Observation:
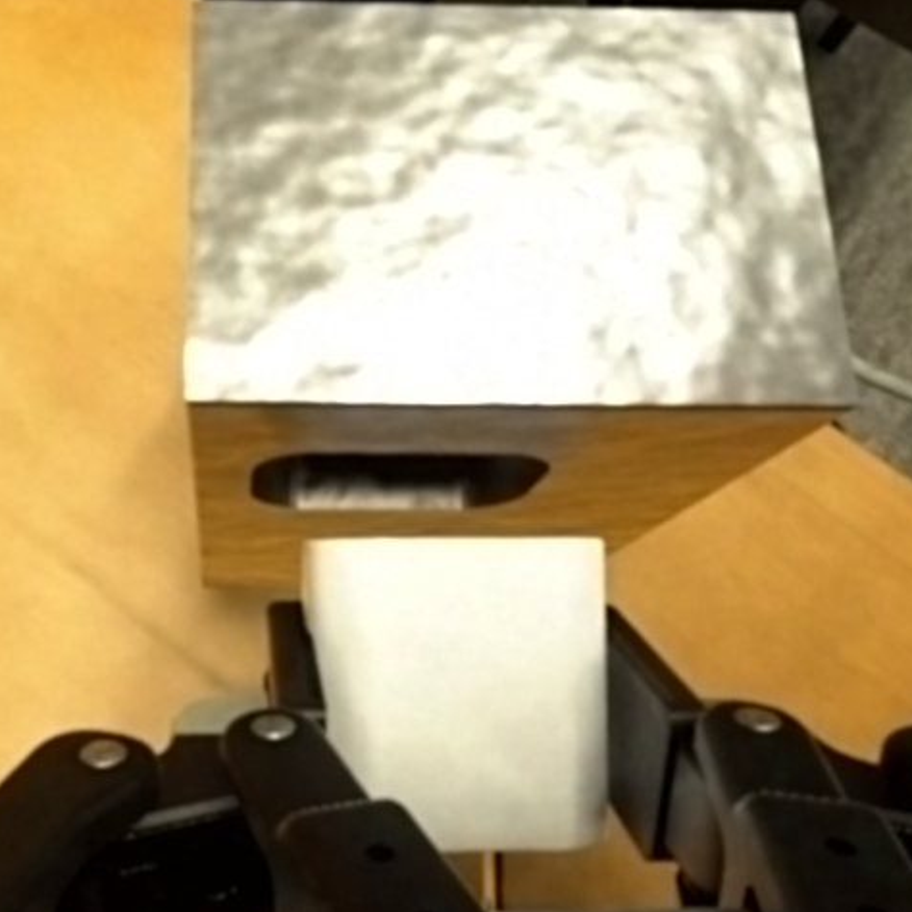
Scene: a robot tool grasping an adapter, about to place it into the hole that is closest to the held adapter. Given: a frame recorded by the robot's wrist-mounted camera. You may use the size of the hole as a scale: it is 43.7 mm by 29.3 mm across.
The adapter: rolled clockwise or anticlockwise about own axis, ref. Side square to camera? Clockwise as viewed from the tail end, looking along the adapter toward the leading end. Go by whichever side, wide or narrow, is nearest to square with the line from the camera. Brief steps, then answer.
Across its leading end, its midline runs from (303, 540) to (588, 539)
Square to the camera, that would run from (305, 540) to (594, 538)
So it's rolled about 11° clockwise
=> clockwise
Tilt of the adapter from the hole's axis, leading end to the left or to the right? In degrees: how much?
right, 2 deg
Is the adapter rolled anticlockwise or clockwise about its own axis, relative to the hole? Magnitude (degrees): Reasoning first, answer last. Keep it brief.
Across its leading end, its midline runs from (303, 540) to (588, 539)
Matched to the hole, that would run from (304, 540) to (586, 539)
So it's rolled about 2° anticlockwise
=> anticlockwise, 2 deg
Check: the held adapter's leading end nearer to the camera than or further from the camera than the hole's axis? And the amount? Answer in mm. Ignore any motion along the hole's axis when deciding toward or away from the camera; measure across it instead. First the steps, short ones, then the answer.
Leading end at (446, 539), hole at (394, 483)
Gap along the axis ≈ 9.1 mm
Pushed straight in, it lands at (443, 480)
Its miss has a component of 0.1 px nearer to the camera
Scale that way ≈ 1.89 px/mm
Offset = 0.1 / 1.89 = 0.1 mm
=> nearer, 0.1 mm
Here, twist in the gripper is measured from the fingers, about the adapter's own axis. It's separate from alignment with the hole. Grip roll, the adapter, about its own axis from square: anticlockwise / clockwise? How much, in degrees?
anticlockwise, 1 deg
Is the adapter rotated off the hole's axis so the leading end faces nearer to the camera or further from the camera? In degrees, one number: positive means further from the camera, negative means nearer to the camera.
-13
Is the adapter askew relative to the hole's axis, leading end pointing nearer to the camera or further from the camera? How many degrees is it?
nearer, 13 deg
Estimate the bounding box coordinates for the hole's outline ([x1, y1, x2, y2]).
[250, 452, 550, 508]
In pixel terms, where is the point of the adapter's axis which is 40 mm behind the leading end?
(449, 812)
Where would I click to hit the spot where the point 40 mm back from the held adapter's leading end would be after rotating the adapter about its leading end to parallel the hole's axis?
(461, 821)
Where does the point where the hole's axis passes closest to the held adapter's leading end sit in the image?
(397, 541)
